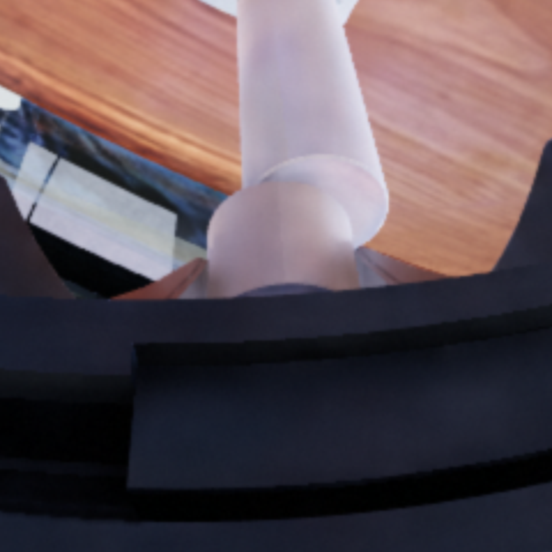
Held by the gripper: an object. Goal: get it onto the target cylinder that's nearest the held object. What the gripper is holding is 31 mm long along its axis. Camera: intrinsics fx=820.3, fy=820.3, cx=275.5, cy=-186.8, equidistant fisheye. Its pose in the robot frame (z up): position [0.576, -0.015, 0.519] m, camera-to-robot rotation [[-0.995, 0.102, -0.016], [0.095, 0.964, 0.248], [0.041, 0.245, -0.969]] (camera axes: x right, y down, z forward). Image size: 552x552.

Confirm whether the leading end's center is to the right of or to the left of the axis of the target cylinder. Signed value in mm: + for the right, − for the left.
-8.1
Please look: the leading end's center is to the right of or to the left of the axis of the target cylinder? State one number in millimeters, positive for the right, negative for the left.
-8.1
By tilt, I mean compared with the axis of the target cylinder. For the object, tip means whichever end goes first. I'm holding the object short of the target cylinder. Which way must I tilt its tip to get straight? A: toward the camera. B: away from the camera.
A
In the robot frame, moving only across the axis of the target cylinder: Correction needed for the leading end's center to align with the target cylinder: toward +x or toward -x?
-x
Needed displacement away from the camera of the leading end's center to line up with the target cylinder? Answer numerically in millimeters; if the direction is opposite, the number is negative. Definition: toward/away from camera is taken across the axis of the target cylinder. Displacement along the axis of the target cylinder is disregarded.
-3.5
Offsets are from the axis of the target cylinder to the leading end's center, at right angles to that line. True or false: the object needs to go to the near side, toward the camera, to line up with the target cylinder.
True
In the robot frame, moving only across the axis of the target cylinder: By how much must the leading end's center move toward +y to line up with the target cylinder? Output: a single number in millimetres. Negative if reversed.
-3.4
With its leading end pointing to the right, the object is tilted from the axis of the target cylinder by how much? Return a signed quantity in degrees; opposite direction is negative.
0
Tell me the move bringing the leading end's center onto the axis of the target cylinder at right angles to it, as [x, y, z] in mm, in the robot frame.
[-8.2, -3.4, 0.0]
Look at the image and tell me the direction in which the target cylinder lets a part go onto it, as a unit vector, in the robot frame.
[0.00, 0.00, -1.00]
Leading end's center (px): [279, 233]
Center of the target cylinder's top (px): [316, 212]
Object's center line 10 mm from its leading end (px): [281, 265]
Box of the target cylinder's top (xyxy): [244, 156, 389, 261]
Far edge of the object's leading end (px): [284, 283]
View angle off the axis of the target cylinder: 42°
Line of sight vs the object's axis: 40°
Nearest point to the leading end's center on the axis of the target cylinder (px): [317, 218]
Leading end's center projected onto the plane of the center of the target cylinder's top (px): [278, 227]
